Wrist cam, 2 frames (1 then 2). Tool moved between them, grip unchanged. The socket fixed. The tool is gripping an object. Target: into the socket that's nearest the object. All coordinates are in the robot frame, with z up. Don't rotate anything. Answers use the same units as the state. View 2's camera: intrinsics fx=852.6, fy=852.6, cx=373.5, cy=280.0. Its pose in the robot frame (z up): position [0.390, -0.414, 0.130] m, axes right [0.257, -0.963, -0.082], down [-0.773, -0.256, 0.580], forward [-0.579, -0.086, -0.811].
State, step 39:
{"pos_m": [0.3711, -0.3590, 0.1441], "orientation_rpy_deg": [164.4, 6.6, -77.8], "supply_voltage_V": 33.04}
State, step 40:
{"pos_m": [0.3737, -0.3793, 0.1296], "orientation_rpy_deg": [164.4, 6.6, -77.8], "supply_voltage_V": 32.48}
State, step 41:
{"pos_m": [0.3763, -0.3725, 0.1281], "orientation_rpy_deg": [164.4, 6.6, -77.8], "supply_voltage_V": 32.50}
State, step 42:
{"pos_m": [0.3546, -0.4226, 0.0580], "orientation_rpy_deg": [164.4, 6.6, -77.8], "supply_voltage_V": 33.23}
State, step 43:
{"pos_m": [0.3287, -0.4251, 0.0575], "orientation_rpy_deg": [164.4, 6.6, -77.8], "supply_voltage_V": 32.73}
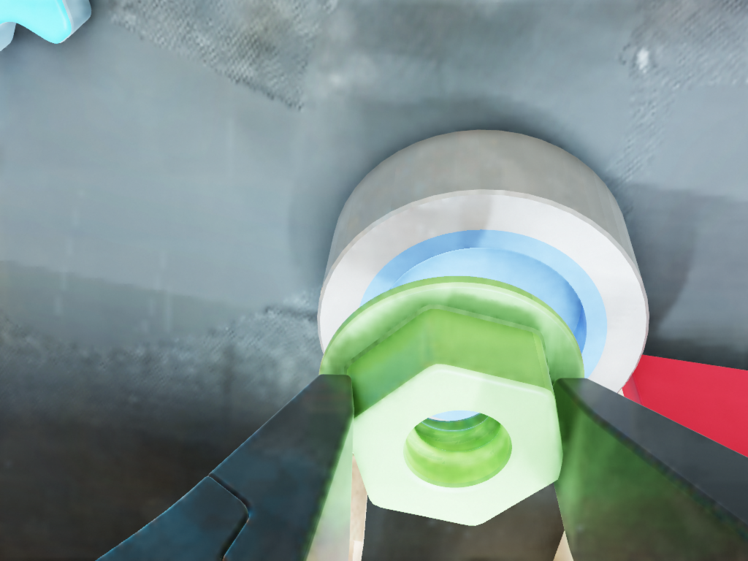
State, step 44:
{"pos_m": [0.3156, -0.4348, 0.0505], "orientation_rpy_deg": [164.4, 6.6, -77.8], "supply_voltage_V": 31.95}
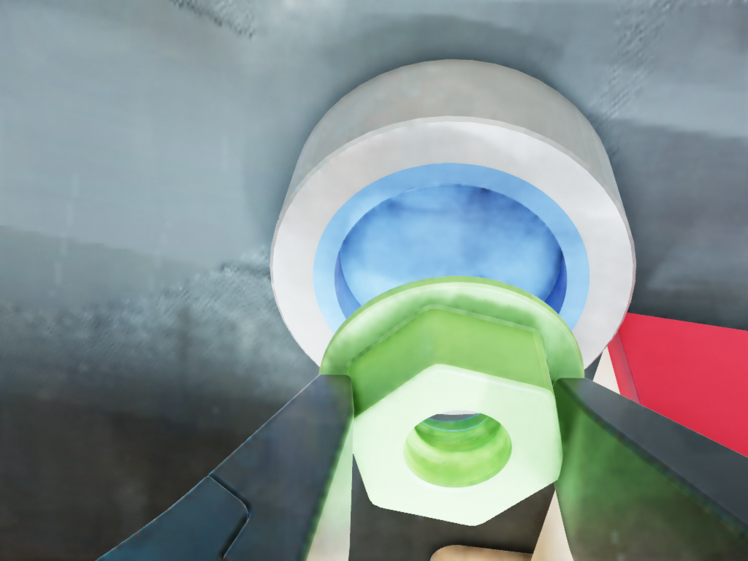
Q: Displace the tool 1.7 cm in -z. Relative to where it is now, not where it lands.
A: [0.0000, 0.0000, -0.0170]
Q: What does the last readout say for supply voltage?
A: 31.95 V
